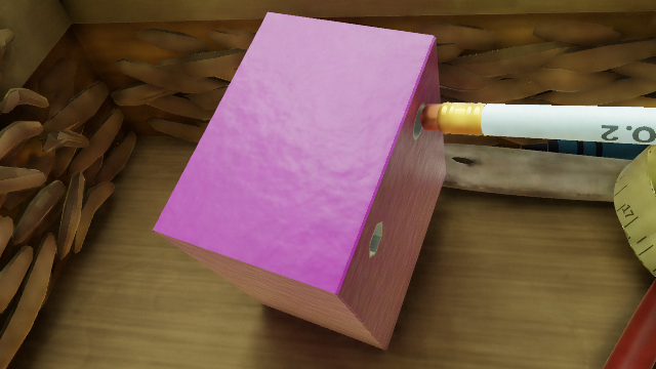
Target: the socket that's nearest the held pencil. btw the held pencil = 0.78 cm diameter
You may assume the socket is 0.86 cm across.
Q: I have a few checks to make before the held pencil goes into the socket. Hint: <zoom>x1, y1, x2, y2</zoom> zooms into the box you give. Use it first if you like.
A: <zoom>380, 30, 540, 190</zoom>
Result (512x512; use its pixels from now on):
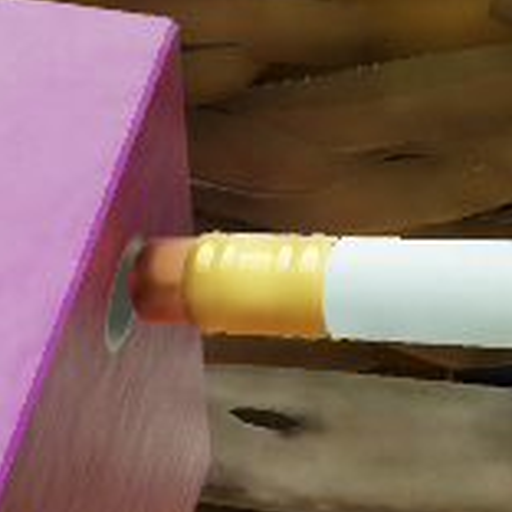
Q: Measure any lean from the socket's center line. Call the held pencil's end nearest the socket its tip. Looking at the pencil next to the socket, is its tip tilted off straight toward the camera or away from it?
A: Its tip is tilted off away from the camera.
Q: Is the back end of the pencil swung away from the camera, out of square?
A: No
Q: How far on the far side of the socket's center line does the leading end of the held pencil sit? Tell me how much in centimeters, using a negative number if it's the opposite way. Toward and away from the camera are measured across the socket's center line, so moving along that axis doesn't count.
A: -0.28
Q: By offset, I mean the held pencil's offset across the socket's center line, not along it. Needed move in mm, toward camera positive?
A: -2.8 mm
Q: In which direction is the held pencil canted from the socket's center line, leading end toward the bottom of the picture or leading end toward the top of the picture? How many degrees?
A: 8.2 deg down
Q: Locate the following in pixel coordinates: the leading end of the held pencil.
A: (142, 280)
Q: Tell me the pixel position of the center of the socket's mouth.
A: (125, 294)
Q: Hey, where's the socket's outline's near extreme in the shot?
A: (113, 292)
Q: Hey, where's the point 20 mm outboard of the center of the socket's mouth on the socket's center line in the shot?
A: (373, 345)
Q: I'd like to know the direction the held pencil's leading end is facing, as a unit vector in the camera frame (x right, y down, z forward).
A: [-0.81, -0.11, 0.57]
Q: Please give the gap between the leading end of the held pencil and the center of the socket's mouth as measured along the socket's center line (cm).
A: 0.17
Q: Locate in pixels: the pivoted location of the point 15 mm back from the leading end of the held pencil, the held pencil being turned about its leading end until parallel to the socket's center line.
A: (331, 318)
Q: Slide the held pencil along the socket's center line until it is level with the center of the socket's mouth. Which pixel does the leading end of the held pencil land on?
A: (121, 276)
